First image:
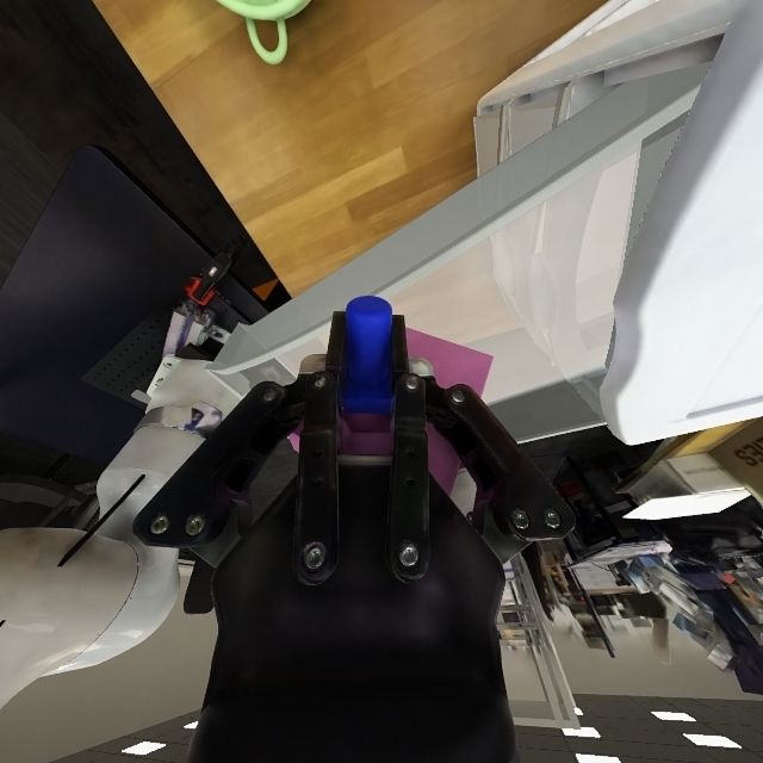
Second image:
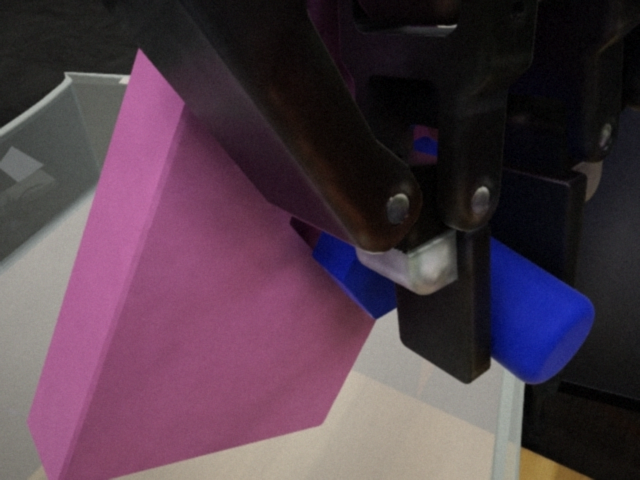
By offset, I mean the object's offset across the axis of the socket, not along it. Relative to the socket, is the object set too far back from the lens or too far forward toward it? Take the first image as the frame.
Too far back from the lens, 11 mm.

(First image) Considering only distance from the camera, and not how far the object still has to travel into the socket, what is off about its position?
It is too far from the camera

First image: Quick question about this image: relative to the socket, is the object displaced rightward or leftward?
It's displaced leftward.
